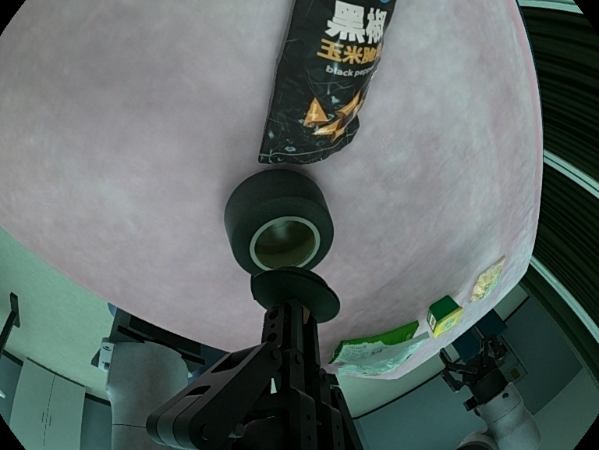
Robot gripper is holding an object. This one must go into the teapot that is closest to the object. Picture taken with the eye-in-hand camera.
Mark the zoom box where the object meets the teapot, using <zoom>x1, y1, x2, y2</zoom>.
<zoom>240, 200, 370, 330</zoom>
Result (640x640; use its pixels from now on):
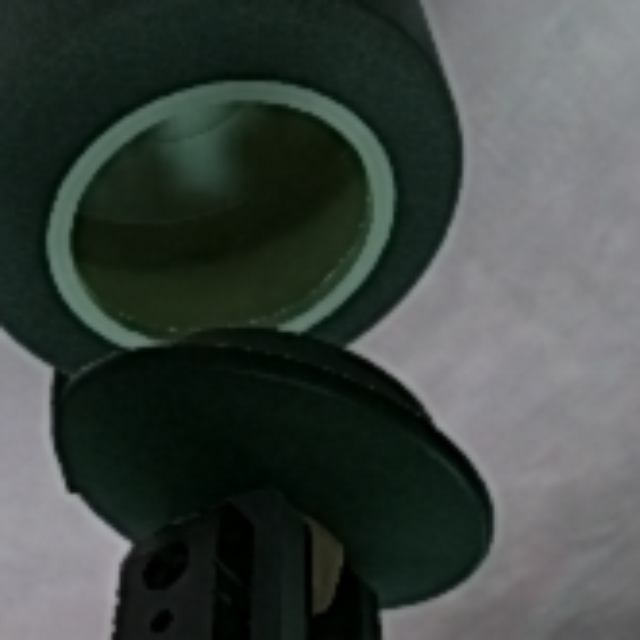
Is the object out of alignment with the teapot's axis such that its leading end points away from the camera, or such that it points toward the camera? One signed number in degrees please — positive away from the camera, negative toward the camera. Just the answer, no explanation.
-1
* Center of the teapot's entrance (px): (225, 233)
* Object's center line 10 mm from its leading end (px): (270, 484)
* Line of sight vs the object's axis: 57°
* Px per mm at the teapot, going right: 6.1
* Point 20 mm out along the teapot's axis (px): (253, 315)
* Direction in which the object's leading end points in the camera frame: [0.25, -0.64, 0.73]
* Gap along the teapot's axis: 42.2 mm
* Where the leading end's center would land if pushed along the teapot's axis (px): (225, 233)
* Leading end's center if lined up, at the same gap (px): (289, 424)
